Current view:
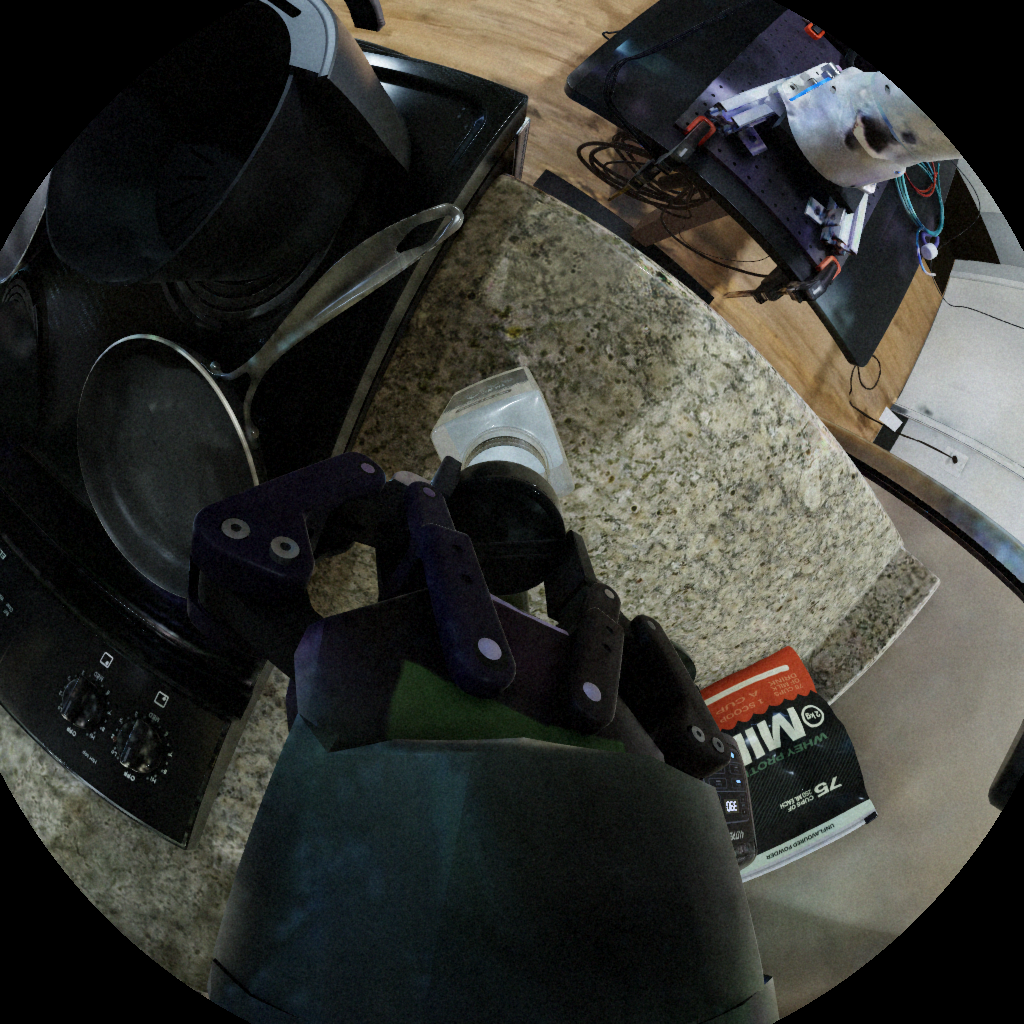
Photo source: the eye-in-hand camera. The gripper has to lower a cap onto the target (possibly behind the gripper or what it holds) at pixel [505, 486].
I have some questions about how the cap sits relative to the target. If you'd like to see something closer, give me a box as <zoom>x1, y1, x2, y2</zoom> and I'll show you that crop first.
<zoom>420, 390, 630, 600</zoom>
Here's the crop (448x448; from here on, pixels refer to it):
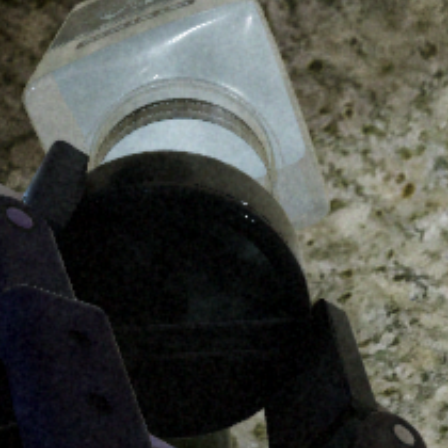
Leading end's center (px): (168,276)
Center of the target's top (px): (182,206)
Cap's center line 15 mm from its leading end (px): (164,314)
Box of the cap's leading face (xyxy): [35, 149, 303, 385]
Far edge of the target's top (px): (182,291)
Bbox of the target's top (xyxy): [84, 113, 278, 290]
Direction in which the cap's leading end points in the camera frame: [0.02, -0.46, 0.89]
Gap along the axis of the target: 42.4 mm
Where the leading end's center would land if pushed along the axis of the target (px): (169,193)
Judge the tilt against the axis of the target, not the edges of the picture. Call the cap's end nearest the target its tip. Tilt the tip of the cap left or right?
Left
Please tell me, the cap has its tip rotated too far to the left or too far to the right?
Too far to the right.
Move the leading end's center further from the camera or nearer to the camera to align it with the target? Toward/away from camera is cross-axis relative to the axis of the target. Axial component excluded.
Further
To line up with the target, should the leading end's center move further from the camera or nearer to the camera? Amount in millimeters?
Further, 3.4 mm
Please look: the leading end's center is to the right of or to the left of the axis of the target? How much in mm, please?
Left, 3.2 mm
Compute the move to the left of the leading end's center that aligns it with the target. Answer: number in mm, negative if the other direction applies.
-3.2
